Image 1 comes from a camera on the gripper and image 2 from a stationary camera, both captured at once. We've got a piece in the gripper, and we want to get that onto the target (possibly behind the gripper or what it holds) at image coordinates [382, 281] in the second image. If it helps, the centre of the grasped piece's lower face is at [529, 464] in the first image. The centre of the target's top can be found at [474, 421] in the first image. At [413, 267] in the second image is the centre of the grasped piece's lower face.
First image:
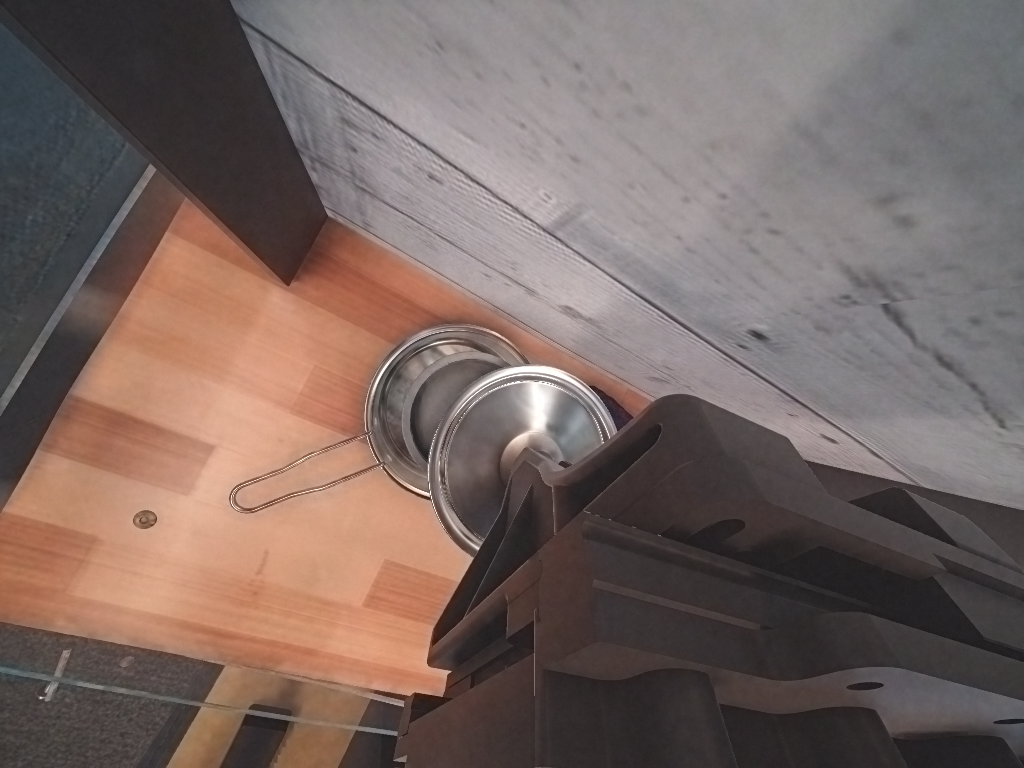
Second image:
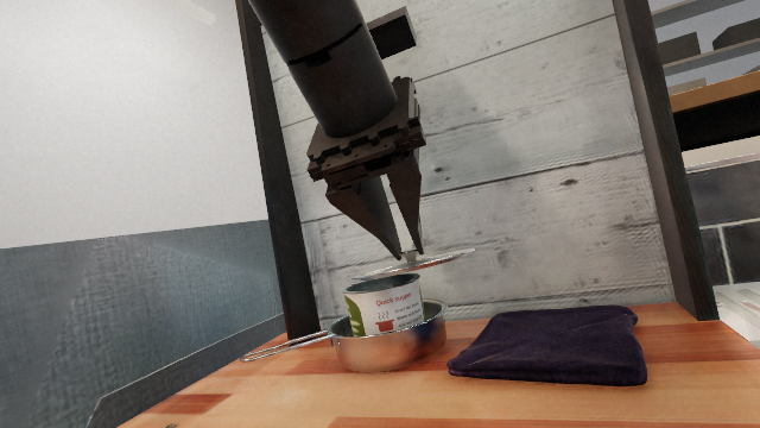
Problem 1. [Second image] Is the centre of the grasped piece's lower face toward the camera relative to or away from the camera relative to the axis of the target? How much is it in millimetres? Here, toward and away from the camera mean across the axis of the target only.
toward, 18.5 mm
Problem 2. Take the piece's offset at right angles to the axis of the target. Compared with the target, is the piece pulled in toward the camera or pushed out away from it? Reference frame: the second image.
Pulled in
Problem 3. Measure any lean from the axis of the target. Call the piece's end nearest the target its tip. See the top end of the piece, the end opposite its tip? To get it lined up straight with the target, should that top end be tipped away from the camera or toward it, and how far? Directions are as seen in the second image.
Toward the camera, 5 degrees.
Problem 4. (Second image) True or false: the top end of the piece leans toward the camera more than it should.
False
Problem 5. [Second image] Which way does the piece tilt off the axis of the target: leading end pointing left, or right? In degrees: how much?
right, 3 deg
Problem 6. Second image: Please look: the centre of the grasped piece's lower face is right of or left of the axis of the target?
right
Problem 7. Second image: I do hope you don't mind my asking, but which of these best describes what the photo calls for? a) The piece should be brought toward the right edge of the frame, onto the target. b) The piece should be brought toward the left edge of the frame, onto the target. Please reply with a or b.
b
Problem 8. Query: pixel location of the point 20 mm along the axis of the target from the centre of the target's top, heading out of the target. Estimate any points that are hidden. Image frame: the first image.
[484, 428]
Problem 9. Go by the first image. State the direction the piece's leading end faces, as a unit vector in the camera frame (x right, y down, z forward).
[-0.26, 0.04, 0.96]
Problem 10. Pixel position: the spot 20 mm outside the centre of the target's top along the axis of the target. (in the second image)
[377, 257]
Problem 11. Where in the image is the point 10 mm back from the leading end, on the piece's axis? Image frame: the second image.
[410, 255]
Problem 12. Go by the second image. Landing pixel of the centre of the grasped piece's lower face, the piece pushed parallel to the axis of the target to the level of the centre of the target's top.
[415, 279]
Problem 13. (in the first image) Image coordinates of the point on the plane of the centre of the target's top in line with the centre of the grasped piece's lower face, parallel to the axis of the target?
[523, 459]
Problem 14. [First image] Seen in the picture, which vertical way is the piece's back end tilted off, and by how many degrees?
Up, 5°
